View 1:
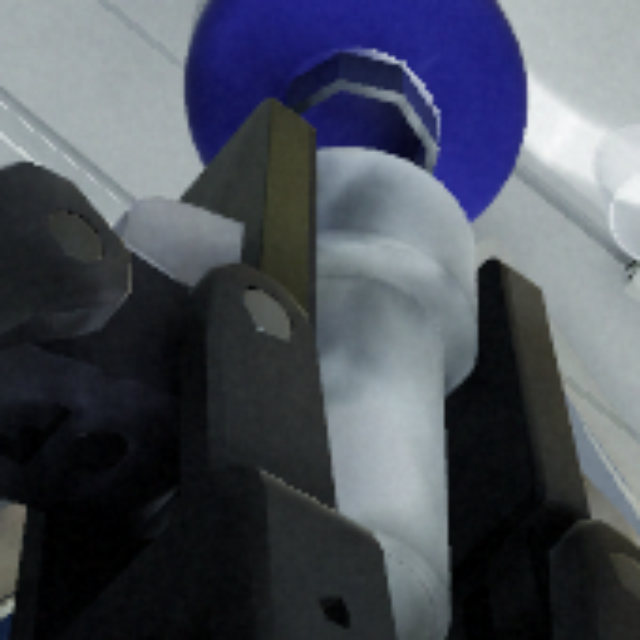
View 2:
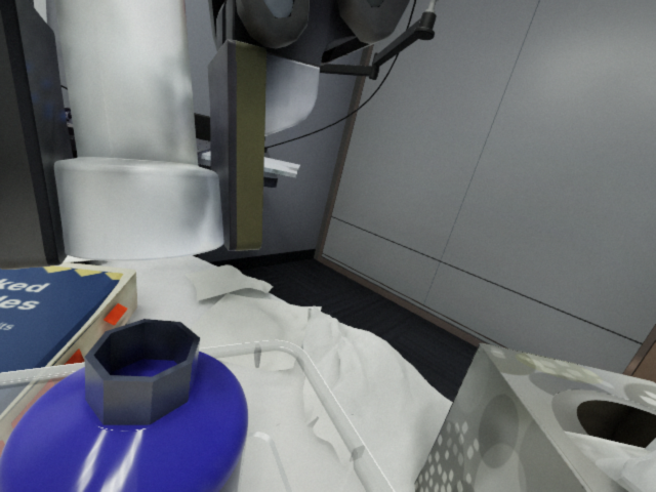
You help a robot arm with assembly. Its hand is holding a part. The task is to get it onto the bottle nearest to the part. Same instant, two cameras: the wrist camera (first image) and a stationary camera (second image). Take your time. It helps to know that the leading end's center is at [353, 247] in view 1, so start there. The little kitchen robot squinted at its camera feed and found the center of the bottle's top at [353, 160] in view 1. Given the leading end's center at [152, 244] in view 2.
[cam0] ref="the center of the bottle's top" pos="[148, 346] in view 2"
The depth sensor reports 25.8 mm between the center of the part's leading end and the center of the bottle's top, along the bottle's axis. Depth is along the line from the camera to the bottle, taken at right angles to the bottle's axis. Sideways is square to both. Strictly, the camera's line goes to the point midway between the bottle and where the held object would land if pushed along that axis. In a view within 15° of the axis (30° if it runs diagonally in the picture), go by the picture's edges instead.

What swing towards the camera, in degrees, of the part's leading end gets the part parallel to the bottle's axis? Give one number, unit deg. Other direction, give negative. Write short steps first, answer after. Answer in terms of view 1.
Leading end at [353, 247]
30 mm back along its center line: [336, 445]
If it were straight, that would be at [345, 390]
The difference has a component of 59.6 px further from the camera
At about 9.57 px/mm, that's 59.6 / 9.57 = 6.2 mm
Its rear end leans asin(6.2 / 30) = 12° that way, so its leading end points nearer to the camera
Answer: -12

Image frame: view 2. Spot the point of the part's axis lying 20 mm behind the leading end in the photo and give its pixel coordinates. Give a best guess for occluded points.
[145, 142]

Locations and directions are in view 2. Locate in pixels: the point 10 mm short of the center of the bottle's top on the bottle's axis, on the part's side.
[150, 309]

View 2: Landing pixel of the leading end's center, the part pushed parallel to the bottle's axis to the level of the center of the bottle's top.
[146, 347]

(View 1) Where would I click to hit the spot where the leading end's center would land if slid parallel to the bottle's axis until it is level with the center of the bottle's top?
[357, 159]
